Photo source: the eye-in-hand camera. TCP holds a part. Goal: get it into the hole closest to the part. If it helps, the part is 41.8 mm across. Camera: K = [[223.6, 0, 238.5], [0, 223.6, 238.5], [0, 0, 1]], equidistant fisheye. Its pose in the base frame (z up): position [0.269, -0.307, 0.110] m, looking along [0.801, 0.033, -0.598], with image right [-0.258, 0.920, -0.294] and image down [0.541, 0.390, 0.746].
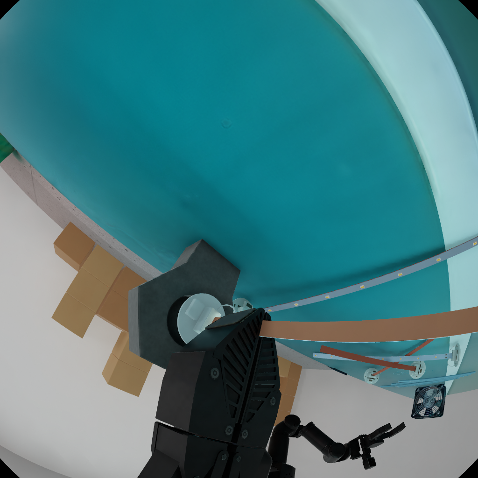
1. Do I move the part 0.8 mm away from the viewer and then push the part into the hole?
Not yet. Tilt the part's tail end 5 degrees toward the top of the picture and 3 degrees toward the viewer, pivoting on its leading end. Then make that move, and push it straight in.
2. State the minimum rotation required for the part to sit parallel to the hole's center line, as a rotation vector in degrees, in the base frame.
[-1, -3, 4]
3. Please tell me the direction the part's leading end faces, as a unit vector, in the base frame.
[0.85, -0.53, -0.05]
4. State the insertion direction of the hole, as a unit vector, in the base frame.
[0.89, -0.47, 0.00]
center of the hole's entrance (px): (191, 321)
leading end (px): (202, 321)
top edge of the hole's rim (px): (191, 295)
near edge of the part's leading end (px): (176, 321)
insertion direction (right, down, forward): [-0.66, 0.30, 0.69]
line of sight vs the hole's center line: 29 degrees
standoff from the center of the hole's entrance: 16.6 mm
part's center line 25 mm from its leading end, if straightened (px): (222, 321)
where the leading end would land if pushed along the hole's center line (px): (191, 321)
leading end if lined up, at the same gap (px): (202, 321)
